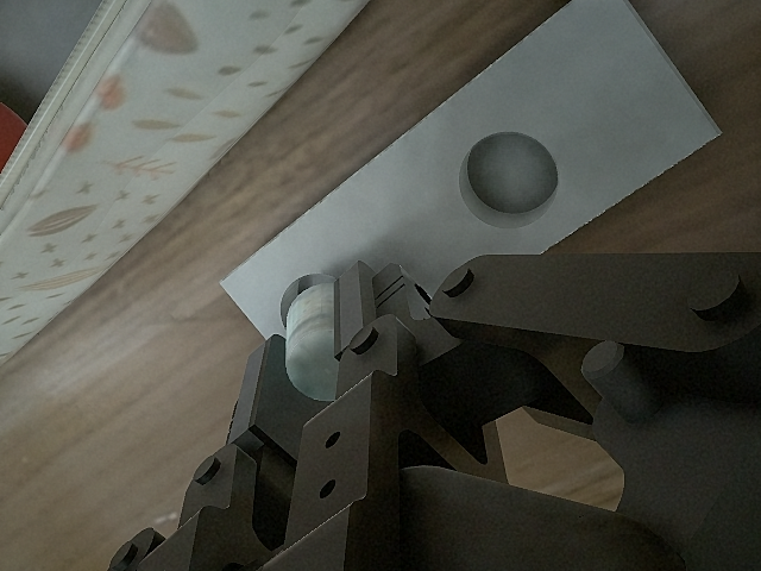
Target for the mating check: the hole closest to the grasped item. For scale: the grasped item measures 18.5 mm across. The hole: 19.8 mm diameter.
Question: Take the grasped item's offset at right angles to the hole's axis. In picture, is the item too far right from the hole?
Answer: Yes

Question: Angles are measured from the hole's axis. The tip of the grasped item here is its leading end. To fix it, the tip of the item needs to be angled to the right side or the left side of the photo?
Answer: It needs to be angled to the right side.

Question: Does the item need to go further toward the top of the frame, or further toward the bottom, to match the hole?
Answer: Further toward the bottom

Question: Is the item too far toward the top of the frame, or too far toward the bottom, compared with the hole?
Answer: Too far toward the top

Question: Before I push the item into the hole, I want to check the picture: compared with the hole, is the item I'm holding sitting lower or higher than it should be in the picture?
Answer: higher
